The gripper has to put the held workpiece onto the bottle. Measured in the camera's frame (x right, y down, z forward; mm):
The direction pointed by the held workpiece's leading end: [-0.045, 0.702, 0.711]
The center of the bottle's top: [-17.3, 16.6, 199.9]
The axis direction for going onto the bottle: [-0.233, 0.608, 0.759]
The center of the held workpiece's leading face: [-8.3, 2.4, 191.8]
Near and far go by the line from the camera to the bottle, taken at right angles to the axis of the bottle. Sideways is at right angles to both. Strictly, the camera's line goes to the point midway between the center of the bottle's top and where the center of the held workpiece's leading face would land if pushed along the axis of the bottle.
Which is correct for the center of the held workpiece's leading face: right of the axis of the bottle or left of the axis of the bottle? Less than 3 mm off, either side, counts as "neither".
Right

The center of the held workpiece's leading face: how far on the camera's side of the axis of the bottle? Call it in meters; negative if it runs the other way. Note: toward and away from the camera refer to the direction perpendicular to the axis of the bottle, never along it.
-0.0069

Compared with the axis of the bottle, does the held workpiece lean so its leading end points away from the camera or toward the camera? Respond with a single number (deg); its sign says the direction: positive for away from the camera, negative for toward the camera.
-4

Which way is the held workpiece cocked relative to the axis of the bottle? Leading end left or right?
Right
